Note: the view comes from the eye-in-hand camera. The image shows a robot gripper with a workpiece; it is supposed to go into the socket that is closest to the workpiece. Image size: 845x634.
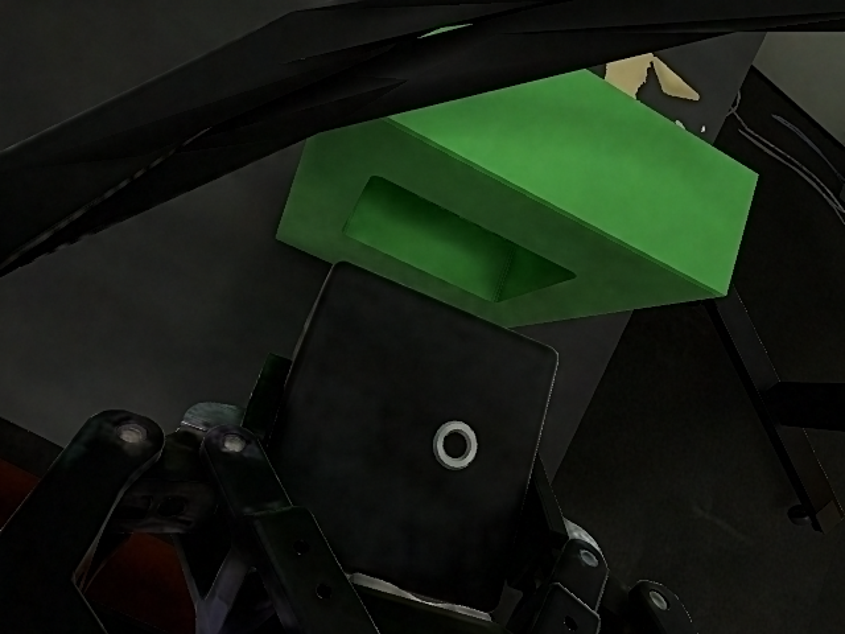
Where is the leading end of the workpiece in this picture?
(421, 329)

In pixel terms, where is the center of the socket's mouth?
(446, 251)

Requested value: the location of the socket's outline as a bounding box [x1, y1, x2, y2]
[333, 173, 588, 303]

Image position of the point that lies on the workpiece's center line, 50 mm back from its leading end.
(376, 473)

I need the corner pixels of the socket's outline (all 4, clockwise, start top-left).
(374, 173), (588, 279), (493, 303), (333, 229)

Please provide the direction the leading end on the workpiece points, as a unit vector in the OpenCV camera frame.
[0.29, -0.90, 0.32]

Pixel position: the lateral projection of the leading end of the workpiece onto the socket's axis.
(415, 332)

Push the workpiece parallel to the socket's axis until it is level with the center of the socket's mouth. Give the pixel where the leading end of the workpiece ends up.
(453, 245)

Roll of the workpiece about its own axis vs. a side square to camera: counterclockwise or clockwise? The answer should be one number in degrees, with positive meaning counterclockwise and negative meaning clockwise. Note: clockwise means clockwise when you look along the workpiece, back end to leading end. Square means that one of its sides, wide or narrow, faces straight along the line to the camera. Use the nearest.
-15

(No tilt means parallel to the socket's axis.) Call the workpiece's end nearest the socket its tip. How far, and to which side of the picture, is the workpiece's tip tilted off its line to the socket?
3° to the left

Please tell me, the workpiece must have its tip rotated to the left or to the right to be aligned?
To the right.

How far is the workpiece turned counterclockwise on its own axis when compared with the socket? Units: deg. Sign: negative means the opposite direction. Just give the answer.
1

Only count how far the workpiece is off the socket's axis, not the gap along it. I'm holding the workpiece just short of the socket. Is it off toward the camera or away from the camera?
It's off toward the camera.

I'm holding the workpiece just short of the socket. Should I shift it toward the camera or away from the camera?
I should shift it away from the camera.

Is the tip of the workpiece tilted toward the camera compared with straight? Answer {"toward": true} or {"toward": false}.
{"toward": false}

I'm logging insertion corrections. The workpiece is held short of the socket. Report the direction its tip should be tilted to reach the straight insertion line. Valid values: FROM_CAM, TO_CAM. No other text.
TO_CAM
